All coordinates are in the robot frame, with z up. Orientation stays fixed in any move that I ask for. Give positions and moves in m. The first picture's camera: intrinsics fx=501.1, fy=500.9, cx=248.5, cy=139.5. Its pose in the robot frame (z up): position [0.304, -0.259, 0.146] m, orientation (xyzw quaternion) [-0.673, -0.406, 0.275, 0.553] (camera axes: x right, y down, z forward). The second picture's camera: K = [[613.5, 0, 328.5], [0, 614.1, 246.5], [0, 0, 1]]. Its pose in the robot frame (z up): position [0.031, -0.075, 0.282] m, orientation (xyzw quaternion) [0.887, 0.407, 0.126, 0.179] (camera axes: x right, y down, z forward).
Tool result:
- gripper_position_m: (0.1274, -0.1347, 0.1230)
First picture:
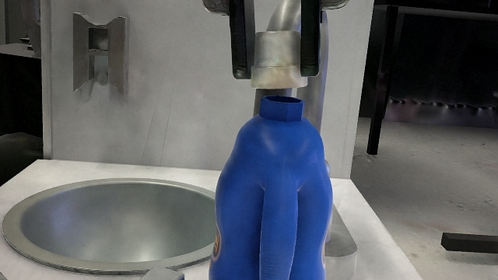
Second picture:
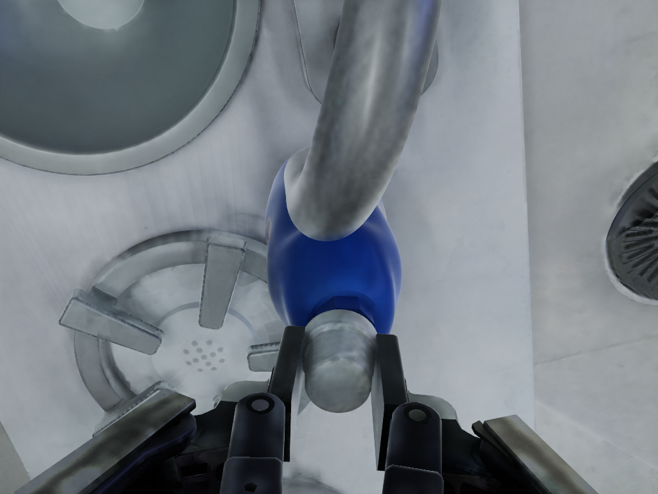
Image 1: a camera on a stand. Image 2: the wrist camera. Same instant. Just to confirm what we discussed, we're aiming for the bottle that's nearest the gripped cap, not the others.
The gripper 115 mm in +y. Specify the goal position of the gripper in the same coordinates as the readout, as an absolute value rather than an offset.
(0.1274, -0.0197, 0.1230)
